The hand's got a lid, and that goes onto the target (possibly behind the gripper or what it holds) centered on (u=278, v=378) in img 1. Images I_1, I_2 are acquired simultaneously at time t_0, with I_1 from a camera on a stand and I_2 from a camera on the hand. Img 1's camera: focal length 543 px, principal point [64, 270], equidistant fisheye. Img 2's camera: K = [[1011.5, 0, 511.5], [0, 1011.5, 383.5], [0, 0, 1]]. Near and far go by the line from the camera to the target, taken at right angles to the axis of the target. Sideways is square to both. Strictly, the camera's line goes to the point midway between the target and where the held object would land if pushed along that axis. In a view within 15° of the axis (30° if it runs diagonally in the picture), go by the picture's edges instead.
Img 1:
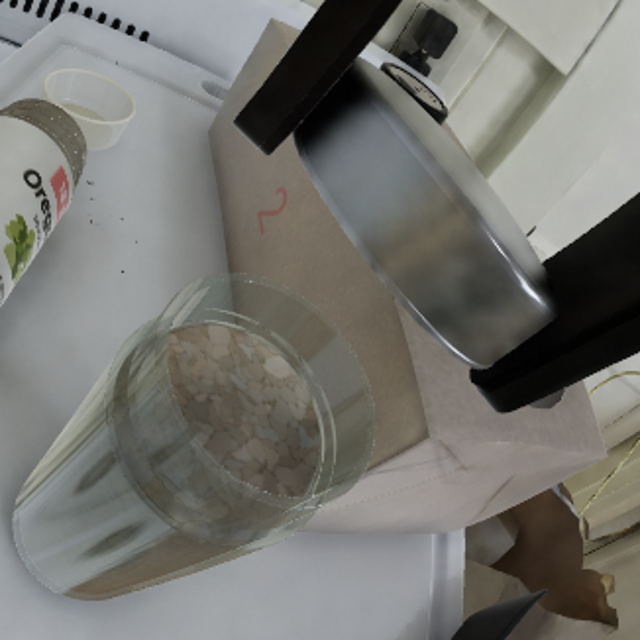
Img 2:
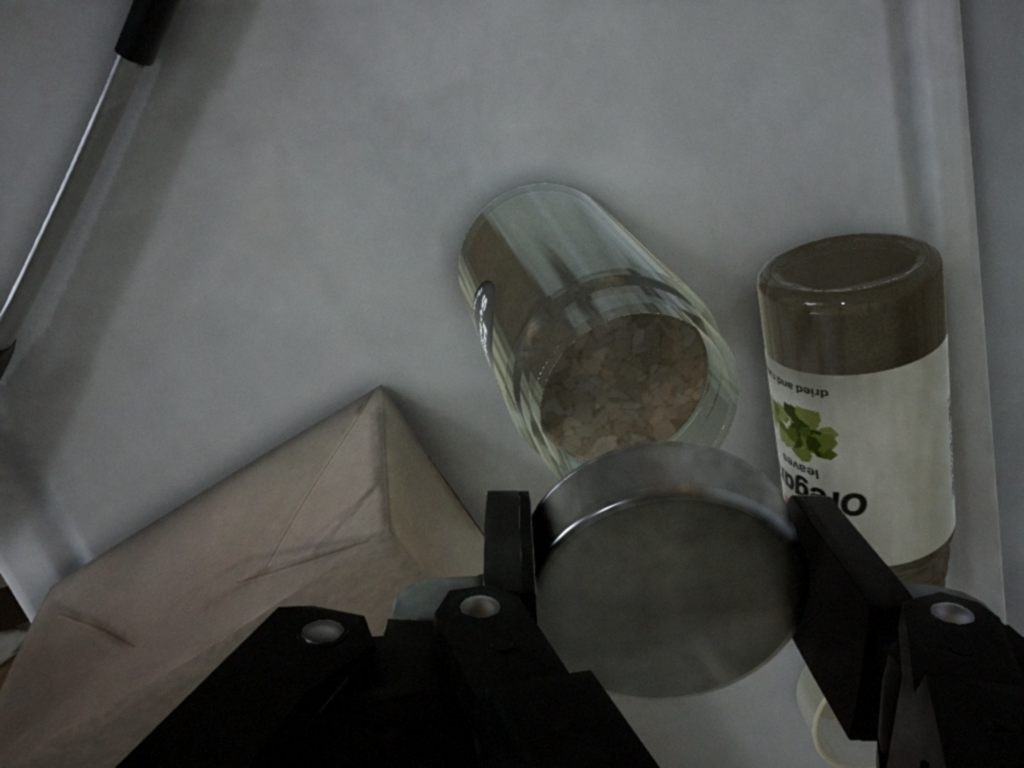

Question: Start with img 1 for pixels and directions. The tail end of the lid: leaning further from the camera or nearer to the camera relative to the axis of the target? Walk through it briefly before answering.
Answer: If it were straight, the lid would be seen about 66° from end-on
It's seen about 76° from end-on
Its tail end leans 76 - 66 = 10° further from the camera, so its leading end points nearer to the camera
Final answer: further
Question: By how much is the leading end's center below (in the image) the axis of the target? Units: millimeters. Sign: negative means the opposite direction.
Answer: -2.5
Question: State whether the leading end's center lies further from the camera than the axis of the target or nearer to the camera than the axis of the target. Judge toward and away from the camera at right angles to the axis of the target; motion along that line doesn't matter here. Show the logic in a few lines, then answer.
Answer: Img 1: leading end at [403, 232], target at [278, 378]
Img 2: leading end at [656, 550], target at [636, 406]
Let g be the gap along the axis, d the offset away from img 1's camera, and s the offset downward in img 1
s ≈ -2.5 mm
In img 1 it looks 27.1 mm out along the axis: 0.73 g + 0.69 d + 0.01 s = 27.1
In img 2 it looks -10.7 mm across the axis (right is positive): -0.76 d - 0.65 s = -10.7
Solving: g = 21.8 mm, d = 16.2 mm
Final answer: further
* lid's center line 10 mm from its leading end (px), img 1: [453, 186]
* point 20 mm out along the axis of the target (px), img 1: [367, 296]
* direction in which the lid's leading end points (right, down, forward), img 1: [-0.46, 0.59, 0.67]
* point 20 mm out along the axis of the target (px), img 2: [671, 457]
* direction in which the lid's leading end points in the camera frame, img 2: [-0.02, -0.52, 0.85]
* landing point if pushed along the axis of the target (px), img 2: [621, 486]
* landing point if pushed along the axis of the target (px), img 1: [317, 321]
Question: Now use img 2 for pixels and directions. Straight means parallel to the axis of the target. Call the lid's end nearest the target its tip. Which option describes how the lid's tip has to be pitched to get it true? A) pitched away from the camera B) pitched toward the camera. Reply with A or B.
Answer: A
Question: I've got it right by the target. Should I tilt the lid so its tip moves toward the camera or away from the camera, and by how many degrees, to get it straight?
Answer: Tip away from the camera, 3°
